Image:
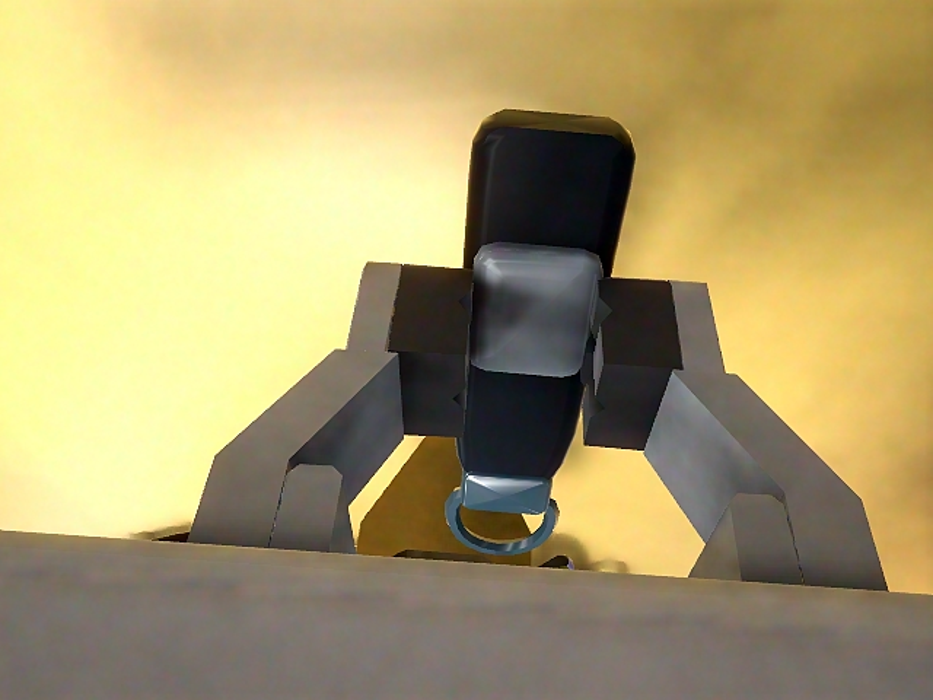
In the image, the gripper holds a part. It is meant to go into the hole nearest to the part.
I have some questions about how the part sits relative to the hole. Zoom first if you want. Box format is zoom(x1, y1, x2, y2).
zoom(150, 230, 620, 700)
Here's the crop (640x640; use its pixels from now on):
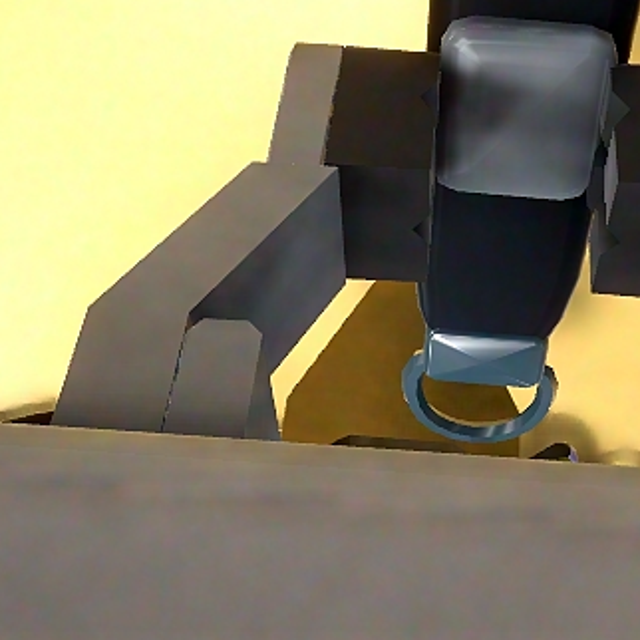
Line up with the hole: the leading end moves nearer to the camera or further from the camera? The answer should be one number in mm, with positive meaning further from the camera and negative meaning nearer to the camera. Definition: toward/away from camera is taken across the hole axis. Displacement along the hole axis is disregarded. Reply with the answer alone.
-1.3
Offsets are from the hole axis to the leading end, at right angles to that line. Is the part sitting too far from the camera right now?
Yes
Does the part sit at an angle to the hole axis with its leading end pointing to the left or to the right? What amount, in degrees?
0.5° left
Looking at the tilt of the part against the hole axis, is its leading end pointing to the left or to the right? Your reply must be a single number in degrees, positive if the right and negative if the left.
-0.5
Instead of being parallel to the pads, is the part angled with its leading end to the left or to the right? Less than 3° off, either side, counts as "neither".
neither
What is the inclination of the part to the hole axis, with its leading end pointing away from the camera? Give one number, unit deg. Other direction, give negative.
-0.6
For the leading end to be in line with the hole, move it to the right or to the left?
Left
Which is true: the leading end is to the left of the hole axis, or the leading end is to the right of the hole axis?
Right
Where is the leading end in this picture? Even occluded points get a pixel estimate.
(471, 437)
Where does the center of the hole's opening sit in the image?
(398, 463)
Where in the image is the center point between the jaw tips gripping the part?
(518, 91)
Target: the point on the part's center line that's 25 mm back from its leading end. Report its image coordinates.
(487, 326)
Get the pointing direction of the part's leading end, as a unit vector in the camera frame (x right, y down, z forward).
[-0.05, 0.74, 0.67]
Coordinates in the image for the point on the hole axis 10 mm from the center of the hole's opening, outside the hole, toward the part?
(400, 424)
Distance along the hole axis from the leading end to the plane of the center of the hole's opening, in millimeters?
6.2 mm
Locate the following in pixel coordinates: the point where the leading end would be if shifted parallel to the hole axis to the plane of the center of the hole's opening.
(468, 461)
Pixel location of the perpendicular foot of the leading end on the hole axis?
(399, 439)
